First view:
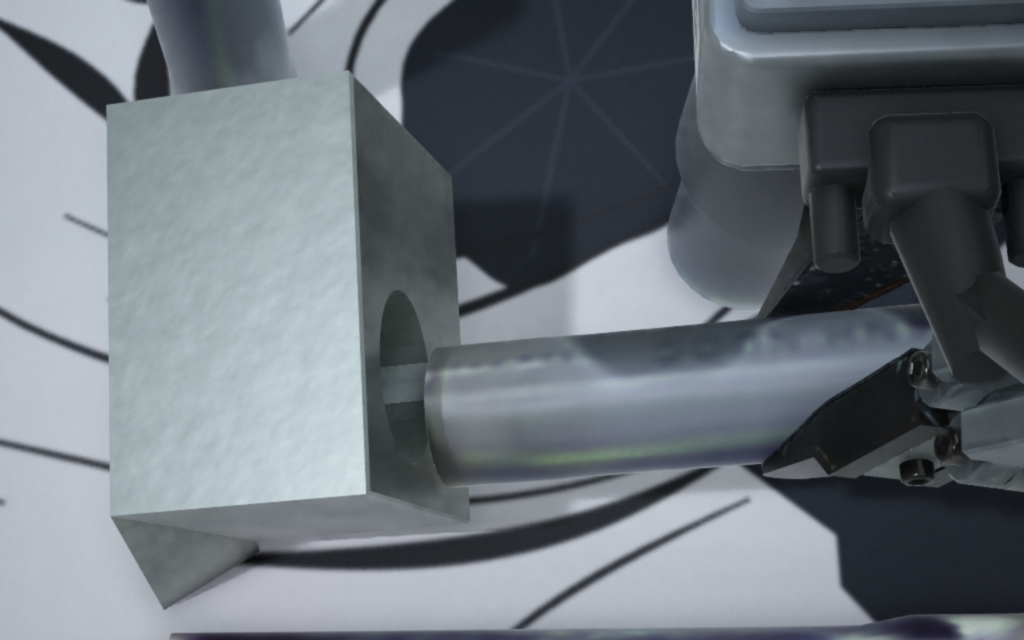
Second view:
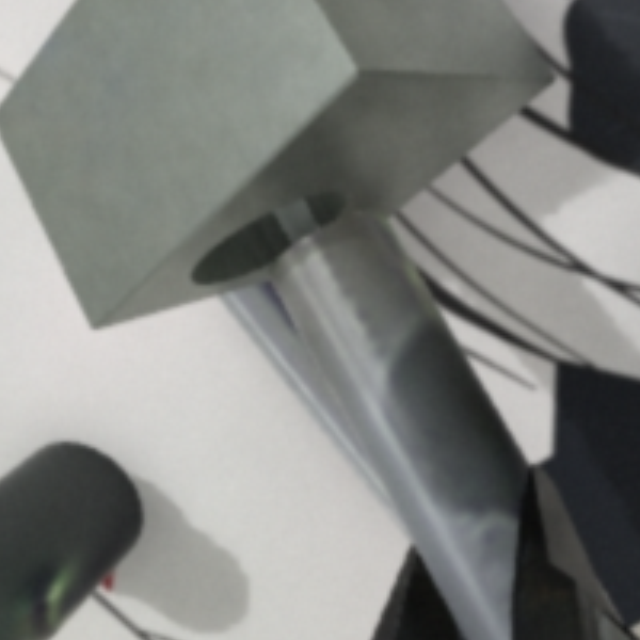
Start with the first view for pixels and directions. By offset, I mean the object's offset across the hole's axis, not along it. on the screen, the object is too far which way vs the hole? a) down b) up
a

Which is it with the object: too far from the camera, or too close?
Too far from the camera, 17.4 mm.

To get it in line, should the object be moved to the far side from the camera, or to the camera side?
To the camera side, 17.4 mm.

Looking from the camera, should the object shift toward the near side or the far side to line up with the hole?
Near side
